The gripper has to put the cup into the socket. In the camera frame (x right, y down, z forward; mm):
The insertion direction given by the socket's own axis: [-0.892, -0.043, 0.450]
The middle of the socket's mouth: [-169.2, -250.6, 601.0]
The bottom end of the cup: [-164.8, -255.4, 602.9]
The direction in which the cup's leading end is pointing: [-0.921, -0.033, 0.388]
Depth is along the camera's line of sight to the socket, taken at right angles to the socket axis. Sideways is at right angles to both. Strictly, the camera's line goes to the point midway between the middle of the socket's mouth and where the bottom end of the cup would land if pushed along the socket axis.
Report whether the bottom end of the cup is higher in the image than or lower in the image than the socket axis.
higher
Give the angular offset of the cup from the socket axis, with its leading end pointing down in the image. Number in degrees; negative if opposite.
-1
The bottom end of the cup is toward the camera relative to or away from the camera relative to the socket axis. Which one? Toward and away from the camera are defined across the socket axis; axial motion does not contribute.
away
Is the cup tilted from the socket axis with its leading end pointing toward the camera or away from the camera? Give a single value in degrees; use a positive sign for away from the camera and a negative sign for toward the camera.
-4
